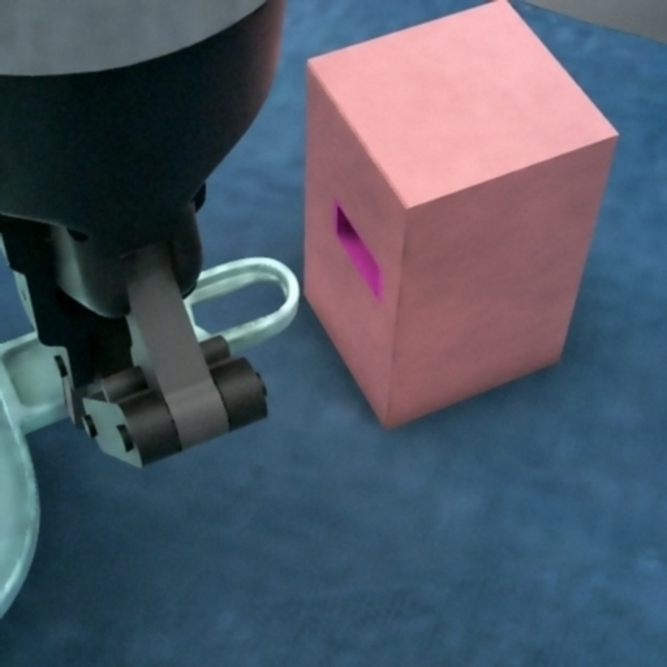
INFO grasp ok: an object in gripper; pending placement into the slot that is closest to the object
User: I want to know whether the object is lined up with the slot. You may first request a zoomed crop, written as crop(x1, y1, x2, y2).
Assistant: crop(160, 110, 460, 410)
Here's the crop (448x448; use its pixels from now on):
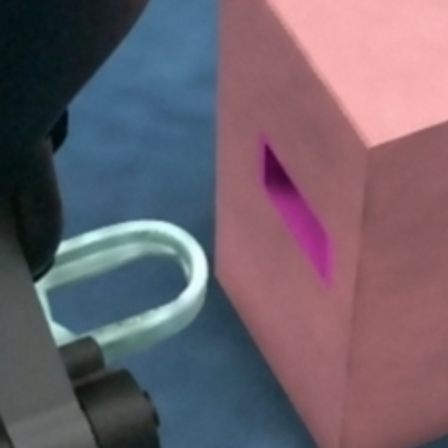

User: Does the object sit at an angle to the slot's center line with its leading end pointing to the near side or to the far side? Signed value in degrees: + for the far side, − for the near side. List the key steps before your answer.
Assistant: If it were straight, the object would be seen about 74° from end-on
It's seen about 75° from end-on
Its back end leans 75 - 74 = 1° to the far side, so its leading end points to the near side
Answer: -1

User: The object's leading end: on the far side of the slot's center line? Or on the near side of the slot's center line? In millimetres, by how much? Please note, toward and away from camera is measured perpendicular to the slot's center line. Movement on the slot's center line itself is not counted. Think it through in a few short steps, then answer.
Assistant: Leading end at (201, 259), slot at (294, 210)
Gap along the axis ≈ 21.0 mm
Pushed straight in, it lands at (308, 220)
Its miss has a component of 9.7 px to the near side
Scale that way ≈ 1.77 px/mm
Offset = 9.7 / 1.77 = 5.5 mm
Answer: near side, 5.5 mm

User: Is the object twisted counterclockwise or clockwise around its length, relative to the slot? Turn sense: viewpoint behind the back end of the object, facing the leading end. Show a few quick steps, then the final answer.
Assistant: Across its leading end, its midline runs from (189, 235) to (214, 282)
Matched to the slot, that would run from (189, 238) to (214, 279)
So it's rolled about 12° clockwise
Answer: clockwise

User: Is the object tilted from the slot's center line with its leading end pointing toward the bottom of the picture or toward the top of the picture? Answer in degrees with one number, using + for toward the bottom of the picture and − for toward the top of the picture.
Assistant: -1

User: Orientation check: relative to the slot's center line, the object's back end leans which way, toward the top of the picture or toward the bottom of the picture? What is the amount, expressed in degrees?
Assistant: down, 1°

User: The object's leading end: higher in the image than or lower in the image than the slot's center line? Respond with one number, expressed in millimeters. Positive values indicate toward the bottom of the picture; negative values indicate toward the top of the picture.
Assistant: 2.6

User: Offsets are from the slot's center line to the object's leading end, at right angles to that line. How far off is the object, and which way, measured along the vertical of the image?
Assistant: 2.6 mm toward the bottom
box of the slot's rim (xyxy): [263, 141, 328, 280]
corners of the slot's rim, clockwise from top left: (265, 141), (328, 237), (324, 280), (263, 185)
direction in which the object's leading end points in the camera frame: [0.89, -0.36, 0.27]
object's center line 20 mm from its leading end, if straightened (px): (97, 296)
